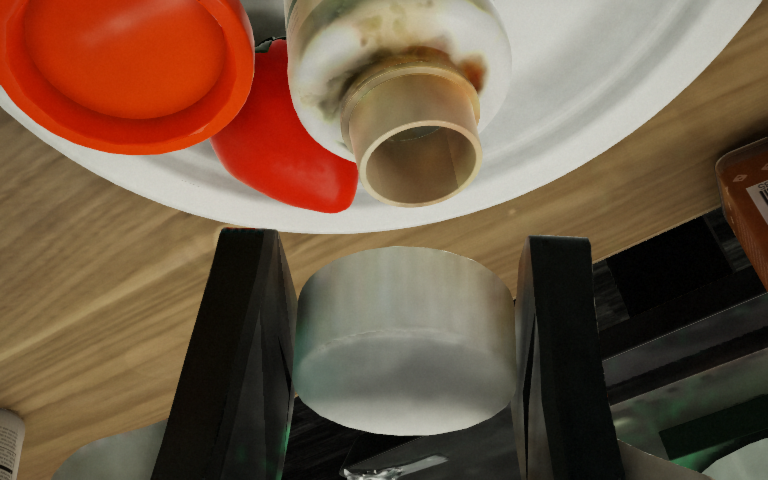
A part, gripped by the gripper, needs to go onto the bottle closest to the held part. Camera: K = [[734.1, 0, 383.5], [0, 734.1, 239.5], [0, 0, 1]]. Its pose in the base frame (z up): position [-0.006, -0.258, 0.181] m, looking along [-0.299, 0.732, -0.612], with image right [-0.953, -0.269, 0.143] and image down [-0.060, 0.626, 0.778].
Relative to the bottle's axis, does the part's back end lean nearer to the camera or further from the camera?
Nearer
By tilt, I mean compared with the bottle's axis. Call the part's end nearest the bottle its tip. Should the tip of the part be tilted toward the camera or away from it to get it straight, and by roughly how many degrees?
Toward the camera, 2°
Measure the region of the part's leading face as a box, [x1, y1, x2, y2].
[298, 243, 513, 362]
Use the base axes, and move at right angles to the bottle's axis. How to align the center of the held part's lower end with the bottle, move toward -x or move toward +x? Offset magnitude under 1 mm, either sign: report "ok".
-x
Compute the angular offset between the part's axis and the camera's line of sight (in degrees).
57
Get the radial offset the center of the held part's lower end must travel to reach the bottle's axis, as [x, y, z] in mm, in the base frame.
[-11.8, 9.4, 0.0]
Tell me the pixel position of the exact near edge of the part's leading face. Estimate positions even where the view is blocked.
[388, 243]
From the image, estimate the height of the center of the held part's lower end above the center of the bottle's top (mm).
35.7
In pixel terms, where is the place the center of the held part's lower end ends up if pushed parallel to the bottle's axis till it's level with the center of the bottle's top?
[368, 119]
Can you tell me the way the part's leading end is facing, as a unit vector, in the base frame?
[-0.17, -0.04, -0.98]
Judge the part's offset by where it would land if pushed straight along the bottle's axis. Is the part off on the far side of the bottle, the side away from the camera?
No
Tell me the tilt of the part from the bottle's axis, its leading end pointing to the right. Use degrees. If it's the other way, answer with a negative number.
10
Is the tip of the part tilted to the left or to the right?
The tip is tilted to the right.
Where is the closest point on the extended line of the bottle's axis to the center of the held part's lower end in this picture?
[465, 349]
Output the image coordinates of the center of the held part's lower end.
[405, 309]
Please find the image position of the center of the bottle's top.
[421, 167]
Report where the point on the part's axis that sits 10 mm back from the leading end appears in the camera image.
[404, 380]
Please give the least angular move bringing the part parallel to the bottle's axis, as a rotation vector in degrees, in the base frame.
[3, -10, 0]
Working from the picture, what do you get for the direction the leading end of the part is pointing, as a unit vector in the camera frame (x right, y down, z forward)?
[0.04, -0.78, 0.62]
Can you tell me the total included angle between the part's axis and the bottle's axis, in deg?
10
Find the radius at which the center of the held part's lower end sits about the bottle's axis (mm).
15.1
